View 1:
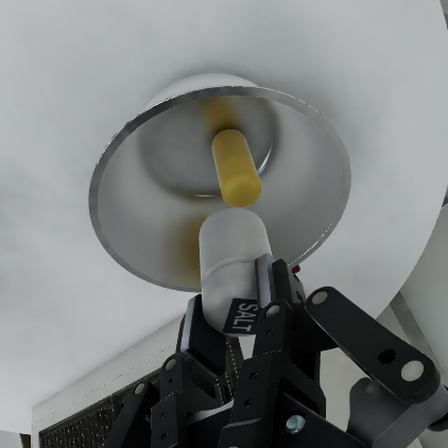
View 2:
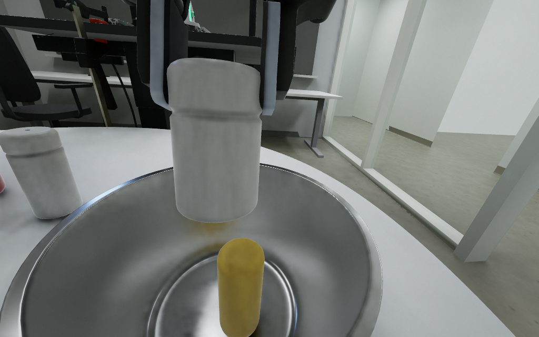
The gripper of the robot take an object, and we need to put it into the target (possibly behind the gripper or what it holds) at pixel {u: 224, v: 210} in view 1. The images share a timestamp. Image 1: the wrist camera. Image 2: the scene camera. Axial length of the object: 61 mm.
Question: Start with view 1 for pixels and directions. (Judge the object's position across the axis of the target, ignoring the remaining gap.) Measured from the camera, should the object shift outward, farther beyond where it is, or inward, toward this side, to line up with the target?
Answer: Inward
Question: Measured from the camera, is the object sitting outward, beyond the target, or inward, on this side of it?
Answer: Outward
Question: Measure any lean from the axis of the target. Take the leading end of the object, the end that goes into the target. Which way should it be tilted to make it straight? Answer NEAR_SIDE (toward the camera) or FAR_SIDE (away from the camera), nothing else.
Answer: NEAR_SIDE
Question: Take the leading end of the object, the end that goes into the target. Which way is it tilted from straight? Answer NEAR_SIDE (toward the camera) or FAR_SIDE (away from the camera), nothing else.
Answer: FAR_SIDE
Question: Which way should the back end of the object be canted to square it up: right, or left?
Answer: It should be canted right.
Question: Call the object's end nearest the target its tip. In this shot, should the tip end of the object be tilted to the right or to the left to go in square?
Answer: It should be tilted to the left.
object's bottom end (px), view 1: (232, 232)
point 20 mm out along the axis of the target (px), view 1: (230, 235)
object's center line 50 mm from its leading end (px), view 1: (242, 300)
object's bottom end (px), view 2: (218, 204)
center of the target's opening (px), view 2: (225, 215)
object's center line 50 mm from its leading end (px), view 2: (217, 93)
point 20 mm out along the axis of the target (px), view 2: (224, 182)
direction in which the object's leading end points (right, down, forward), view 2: [-0.06, 0.96, 0.28]
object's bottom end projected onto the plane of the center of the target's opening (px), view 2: (219, 223)
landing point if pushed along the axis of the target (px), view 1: (228, 218)
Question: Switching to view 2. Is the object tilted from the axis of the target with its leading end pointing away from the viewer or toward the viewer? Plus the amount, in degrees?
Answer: toward, 8 degrees
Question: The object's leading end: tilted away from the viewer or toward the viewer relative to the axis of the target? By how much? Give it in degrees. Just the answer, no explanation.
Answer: toward, 8 degrees
